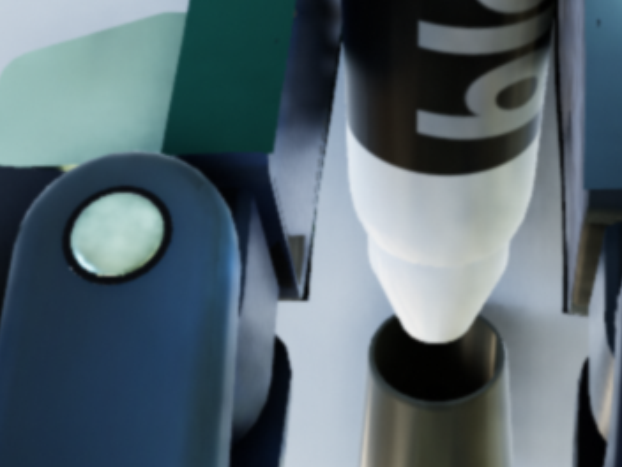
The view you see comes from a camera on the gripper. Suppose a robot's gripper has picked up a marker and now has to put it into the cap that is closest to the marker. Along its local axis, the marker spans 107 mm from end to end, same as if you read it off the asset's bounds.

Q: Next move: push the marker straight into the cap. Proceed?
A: No. Swing the marker's tail end 3° to the far side, pivoting on its leading end. Shift the marker 2.2 mm to the far side. Then push it straight in.
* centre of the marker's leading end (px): x=436, y=314
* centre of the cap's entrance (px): x=437, y=351
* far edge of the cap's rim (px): x=437, y=305
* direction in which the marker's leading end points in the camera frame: [-0.04, 0.75, 0.66]
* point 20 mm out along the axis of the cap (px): x=438, y=221
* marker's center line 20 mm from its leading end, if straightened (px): x=437, y=171
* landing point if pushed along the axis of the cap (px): x=435, y=366
